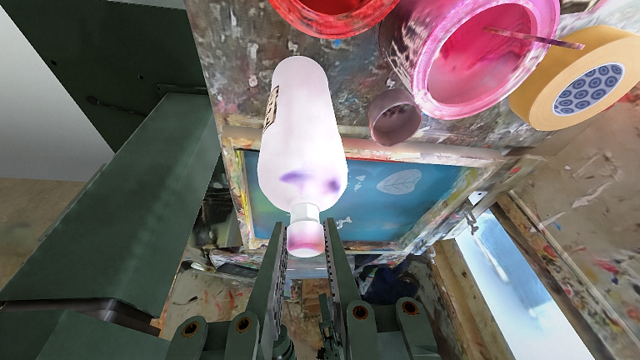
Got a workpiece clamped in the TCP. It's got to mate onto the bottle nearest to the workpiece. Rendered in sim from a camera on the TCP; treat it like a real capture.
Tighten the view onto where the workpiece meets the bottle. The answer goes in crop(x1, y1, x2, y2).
crop(250, 180, 350, 280)
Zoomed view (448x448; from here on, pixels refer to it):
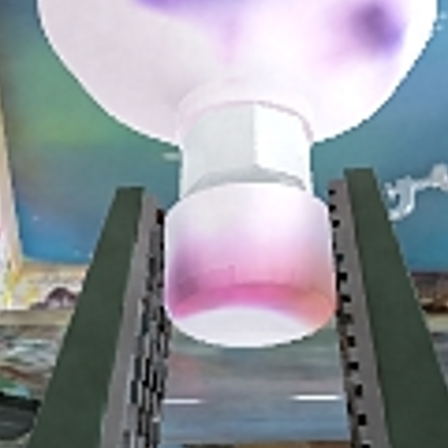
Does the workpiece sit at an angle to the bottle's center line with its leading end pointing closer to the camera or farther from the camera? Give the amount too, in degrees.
0°
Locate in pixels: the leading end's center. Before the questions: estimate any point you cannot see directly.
[249, 224]
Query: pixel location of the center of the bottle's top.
[247, 200]
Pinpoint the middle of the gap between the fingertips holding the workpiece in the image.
[250, 248]
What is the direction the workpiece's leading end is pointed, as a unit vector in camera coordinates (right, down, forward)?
[-0.08, -0.74, 0.66]
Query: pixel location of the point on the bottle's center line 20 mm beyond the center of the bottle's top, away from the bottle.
[249, 312]
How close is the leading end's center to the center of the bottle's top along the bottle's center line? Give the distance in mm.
5.4 mm
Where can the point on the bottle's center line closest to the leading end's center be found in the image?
[247, 229]
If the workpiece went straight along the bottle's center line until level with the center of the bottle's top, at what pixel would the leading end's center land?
[248, 195]
